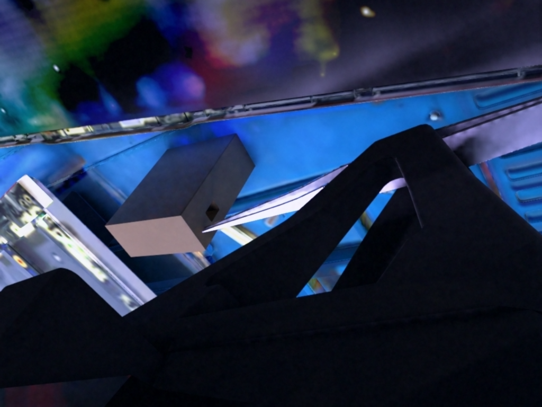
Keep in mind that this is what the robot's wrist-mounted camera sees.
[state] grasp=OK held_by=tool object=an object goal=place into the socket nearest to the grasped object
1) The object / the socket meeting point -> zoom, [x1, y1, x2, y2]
[150, 170, 280, 300]
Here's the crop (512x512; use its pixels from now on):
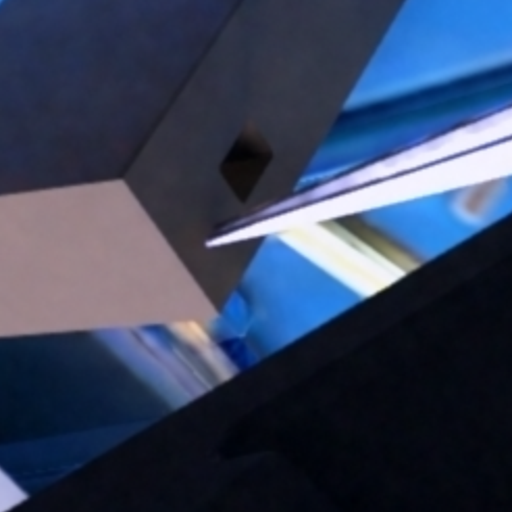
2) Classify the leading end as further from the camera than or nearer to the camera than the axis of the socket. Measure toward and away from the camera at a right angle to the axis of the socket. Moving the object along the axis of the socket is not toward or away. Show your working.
Leading end at (212, 235), socket at (246, 161)
Gap along the axis ≈ 0.4 mm
Pushed straight in, it lands at (209, 235)
Its miss has a component of 46.2 px nearer to the camera
Scale that way ≈ 7.96 px/mm
Offset = 46.2 / 7.96 = 5.8 mm
Final answer: Nearer
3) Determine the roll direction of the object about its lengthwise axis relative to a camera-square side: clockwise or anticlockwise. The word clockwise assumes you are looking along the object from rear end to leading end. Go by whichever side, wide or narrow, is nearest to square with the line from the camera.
Anticlockwise
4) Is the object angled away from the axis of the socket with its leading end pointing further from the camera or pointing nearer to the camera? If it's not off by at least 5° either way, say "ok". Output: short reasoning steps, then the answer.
If it were straight, the object would be seen about 49° from end-on
It's seen about 47° from end-on
Its rear end leans 49 - 47 = 2° nearer to the camera, so its leading end points further from the camera
Final answer: ok
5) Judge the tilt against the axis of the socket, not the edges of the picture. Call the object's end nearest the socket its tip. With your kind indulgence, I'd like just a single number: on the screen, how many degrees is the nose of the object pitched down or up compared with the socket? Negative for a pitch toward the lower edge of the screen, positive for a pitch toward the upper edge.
-9°
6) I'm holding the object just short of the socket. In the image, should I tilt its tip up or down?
Up
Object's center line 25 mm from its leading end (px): (453, 155)
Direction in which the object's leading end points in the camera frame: [-0.78, 0.26, 0.57]
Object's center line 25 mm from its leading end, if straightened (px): (472, 206)
